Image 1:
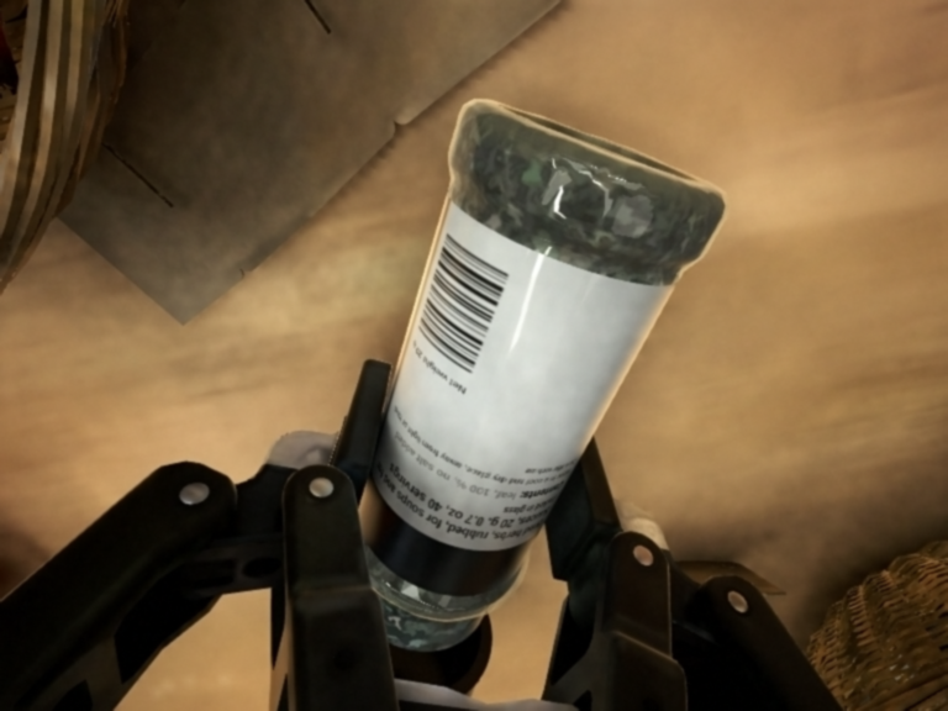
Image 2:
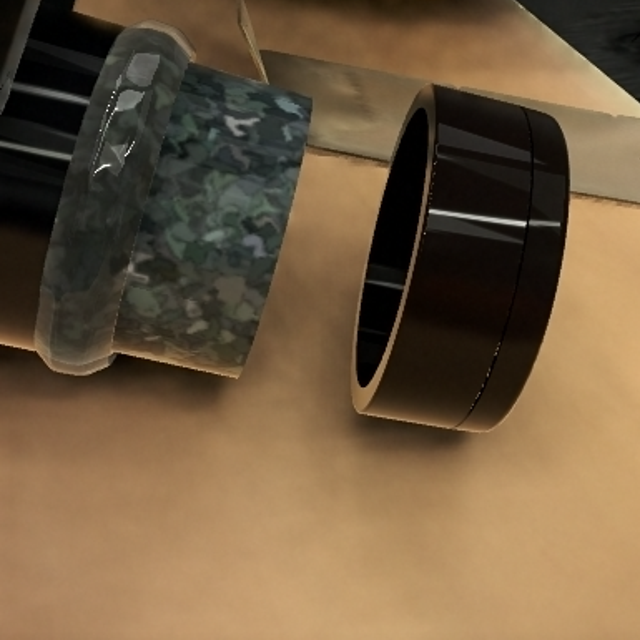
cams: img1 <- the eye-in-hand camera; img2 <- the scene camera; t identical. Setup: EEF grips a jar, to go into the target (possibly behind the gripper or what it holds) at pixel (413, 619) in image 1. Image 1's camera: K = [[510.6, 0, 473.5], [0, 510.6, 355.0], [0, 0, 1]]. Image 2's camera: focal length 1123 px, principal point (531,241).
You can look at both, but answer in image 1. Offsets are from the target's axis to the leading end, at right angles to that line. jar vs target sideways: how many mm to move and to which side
2.8 mm, right
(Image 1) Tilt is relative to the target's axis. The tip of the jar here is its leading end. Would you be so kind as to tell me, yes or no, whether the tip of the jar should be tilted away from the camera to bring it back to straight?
No
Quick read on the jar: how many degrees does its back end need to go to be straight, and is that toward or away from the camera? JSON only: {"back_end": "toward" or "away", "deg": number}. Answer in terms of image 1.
{"back_end": "away", "deg": 2}
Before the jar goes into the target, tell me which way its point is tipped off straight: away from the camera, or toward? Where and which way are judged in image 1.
Away
